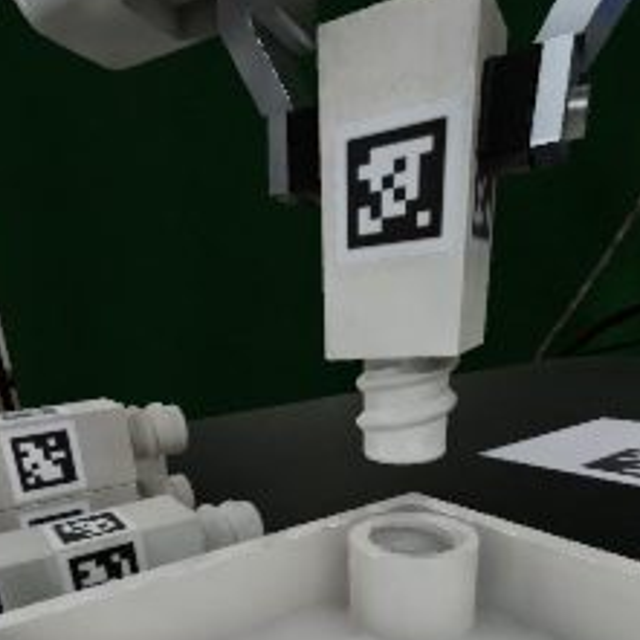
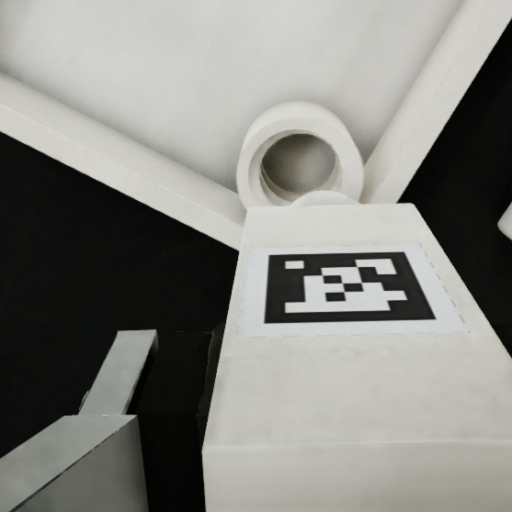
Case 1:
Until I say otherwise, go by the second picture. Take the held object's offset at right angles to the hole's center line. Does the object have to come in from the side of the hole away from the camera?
Yes
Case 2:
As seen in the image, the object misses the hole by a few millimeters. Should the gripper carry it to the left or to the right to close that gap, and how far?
To the left, 4.4 mm
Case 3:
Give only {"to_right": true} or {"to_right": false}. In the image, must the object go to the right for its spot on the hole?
{"to_right": false}
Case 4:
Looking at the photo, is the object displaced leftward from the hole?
No
